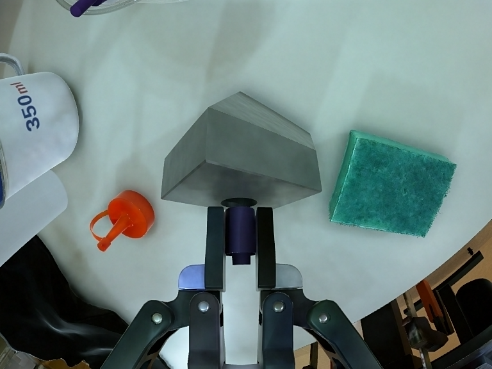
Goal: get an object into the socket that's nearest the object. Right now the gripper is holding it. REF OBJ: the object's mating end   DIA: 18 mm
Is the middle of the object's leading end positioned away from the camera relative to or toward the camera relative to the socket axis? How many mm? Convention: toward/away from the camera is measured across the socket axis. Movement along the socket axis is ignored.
Away, 2.3 mm
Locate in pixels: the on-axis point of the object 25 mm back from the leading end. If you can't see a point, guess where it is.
(241, 258)
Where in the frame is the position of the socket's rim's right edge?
(257, 202)
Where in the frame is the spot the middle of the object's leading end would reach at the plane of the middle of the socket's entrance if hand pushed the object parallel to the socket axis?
(239, 204)
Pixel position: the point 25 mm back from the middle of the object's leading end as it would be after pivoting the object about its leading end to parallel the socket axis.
(240, 258)
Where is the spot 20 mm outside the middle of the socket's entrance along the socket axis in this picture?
(239, 242)
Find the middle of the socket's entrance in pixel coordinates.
(238, 203)
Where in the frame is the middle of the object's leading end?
(239, 210)
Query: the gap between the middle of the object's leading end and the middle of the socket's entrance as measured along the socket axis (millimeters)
3.2 mm
